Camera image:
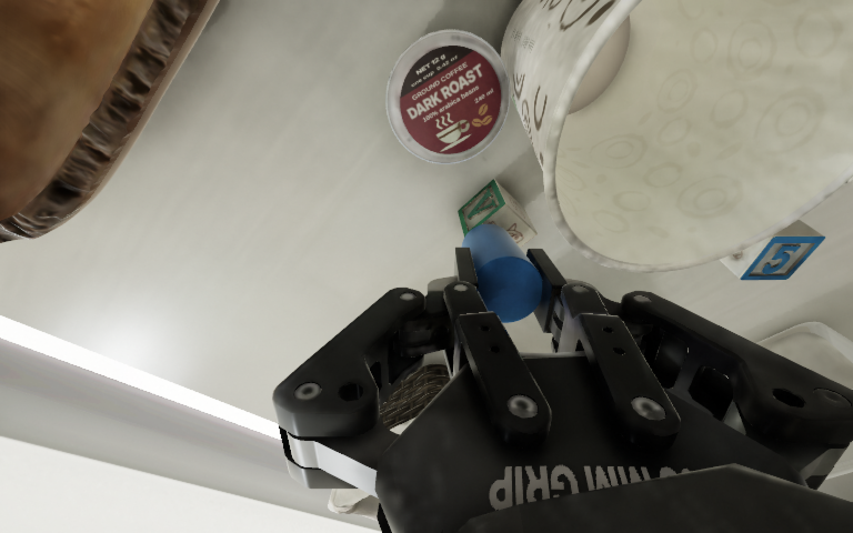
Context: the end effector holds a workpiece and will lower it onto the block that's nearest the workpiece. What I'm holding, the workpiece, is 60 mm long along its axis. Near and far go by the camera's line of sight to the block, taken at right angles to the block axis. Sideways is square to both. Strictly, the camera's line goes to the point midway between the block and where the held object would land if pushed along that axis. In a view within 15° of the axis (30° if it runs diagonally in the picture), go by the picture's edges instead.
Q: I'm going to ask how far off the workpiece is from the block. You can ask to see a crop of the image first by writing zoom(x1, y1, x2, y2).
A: zoom(340, 150, 620, 430)
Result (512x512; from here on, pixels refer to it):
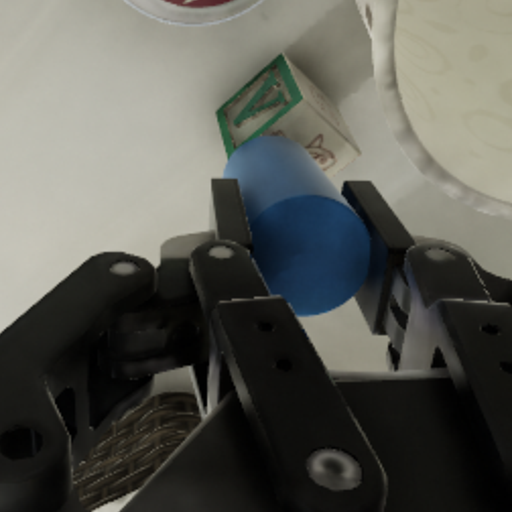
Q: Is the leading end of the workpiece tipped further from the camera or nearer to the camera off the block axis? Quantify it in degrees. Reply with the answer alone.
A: further, 21°
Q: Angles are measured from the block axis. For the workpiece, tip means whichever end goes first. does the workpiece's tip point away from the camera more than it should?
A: yes
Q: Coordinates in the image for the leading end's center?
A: (269, 181)
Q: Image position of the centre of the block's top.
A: (295, 157)
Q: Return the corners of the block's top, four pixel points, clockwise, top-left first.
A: (227, 161), (303, 97), (362, 154), (288, 210)
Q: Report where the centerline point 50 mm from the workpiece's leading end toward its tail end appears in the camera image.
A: (298, 241)
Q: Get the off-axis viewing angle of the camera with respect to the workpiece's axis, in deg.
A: 18°
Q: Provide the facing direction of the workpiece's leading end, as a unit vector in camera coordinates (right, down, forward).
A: [0.02, -0.32, 0.95]
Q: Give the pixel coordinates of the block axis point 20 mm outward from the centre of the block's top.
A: (311, 197)
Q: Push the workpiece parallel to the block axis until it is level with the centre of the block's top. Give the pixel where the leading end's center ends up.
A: (264, 167)
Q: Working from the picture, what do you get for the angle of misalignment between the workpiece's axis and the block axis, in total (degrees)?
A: 22°
